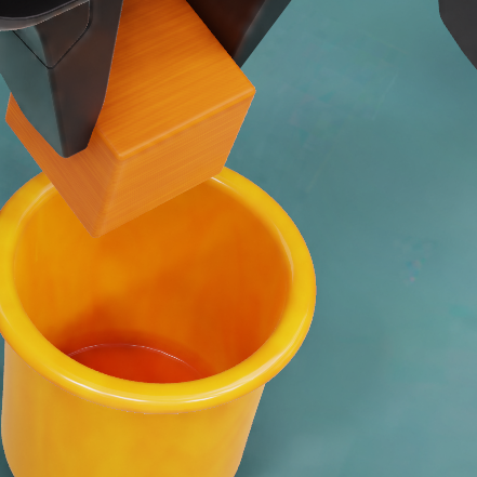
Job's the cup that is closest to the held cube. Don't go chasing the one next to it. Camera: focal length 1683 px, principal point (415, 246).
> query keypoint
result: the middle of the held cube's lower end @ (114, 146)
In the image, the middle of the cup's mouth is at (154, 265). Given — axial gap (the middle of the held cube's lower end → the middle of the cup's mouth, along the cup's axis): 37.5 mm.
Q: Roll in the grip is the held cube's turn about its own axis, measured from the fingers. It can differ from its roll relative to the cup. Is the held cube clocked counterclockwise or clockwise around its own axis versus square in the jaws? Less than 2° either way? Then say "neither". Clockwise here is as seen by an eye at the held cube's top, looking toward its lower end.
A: neither
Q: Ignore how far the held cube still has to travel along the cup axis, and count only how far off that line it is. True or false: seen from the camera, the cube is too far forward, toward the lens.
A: True
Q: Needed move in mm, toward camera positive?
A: -7.2 mm
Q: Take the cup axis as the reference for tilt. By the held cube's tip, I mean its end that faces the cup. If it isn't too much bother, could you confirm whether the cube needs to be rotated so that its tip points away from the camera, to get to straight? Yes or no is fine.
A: No
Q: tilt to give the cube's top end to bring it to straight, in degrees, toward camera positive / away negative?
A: -10.1°
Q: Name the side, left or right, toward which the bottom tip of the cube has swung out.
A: left
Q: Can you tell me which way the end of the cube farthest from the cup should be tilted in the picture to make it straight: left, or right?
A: Left
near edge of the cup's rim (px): (137, 380)
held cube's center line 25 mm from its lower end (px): (142, 59)
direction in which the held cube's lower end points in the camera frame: [-0.31, 0.47, 0.83]
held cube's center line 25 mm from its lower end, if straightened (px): (130, 34)
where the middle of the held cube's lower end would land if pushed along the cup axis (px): (94, 288)
